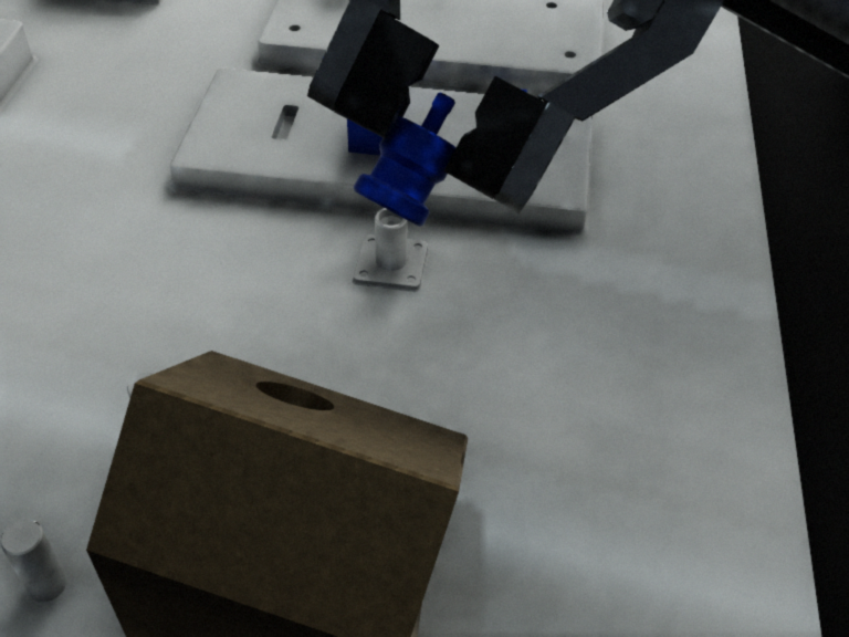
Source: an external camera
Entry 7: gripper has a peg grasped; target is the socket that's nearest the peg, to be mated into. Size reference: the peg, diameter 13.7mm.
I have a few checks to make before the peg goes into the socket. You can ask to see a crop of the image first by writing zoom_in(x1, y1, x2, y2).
zoom_in(100, 60, 590, 550)
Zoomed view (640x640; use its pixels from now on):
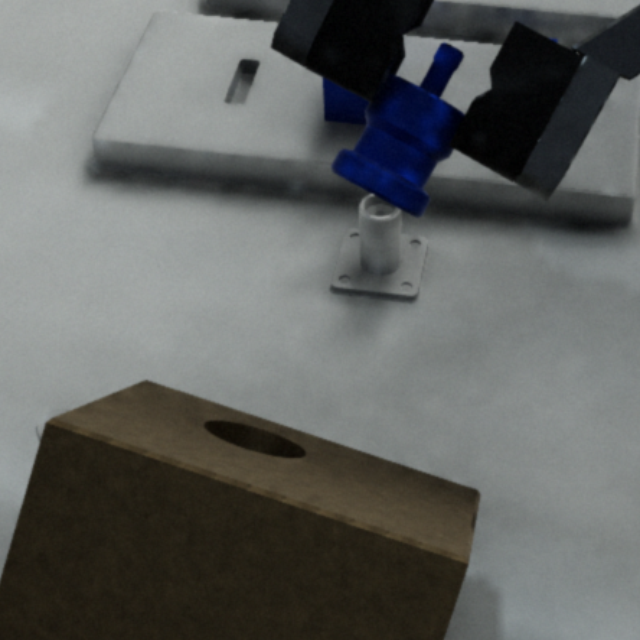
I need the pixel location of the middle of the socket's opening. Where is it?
[255, 439]
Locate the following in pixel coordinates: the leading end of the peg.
[374, 194]
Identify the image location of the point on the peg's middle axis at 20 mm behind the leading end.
[447, 59]
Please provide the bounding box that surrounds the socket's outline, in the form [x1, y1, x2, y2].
[203, 420, 306, 458]
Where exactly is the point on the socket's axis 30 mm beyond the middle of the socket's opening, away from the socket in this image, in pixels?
[321, 225]
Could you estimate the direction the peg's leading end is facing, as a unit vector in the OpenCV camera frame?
[-0.48, 0.87, 0.08]
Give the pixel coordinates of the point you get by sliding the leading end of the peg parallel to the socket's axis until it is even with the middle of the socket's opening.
[294, 451]
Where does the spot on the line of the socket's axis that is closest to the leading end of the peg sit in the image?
[334, 181]
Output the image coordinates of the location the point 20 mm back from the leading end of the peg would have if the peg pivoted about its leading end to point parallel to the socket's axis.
[420, 47]
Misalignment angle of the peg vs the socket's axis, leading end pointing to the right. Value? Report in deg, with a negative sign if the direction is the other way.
-11
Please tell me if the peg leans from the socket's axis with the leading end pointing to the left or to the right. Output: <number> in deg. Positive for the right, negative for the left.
-11
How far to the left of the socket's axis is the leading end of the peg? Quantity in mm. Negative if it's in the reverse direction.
-5.6
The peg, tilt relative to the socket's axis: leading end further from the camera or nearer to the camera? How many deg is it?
0 degrees
